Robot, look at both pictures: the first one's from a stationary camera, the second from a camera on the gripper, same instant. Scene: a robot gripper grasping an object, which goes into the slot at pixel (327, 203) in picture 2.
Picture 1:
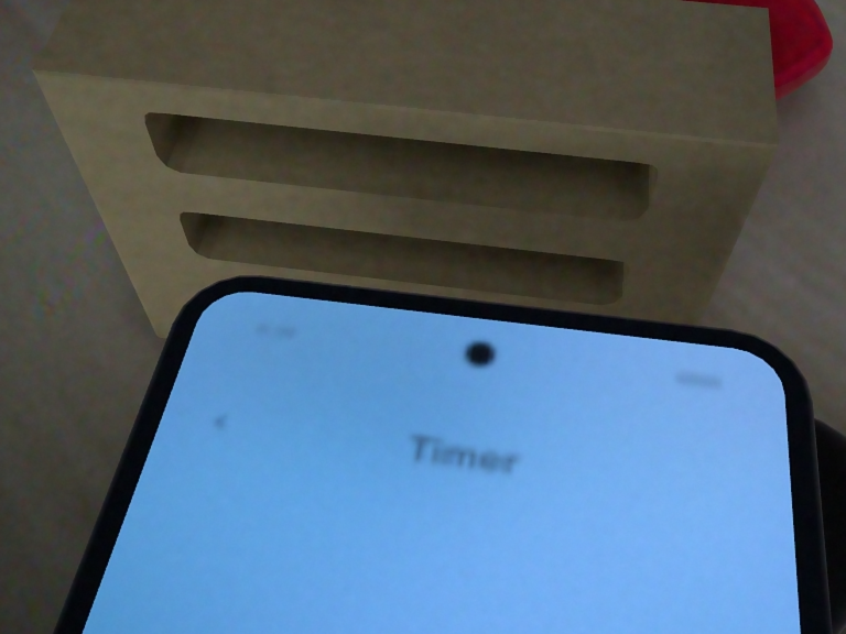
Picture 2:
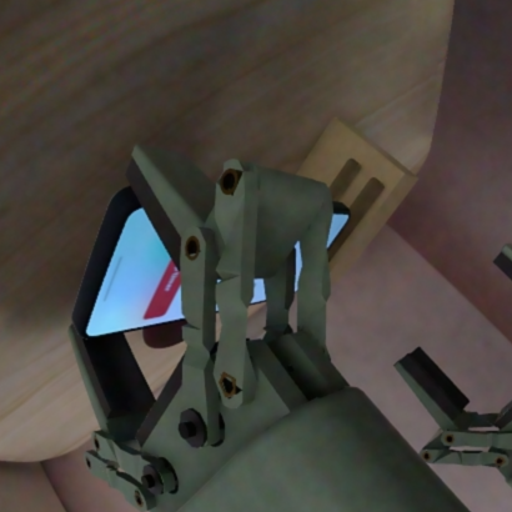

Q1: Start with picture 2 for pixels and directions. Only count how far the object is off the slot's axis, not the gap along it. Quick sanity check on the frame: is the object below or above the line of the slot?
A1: Below
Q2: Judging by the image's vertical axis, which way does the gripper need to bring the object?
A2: Up
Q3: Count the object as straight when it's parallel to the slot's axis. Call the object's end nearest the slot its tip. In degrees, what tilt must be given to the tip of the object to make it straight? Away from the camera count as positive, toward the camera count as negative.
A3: -1.6°
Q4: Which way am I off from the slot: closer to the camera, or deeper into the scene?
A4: Closer to the camera.
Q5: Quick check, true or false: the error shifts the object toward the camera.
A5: True
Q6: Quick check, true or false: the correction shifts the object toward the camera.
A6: False
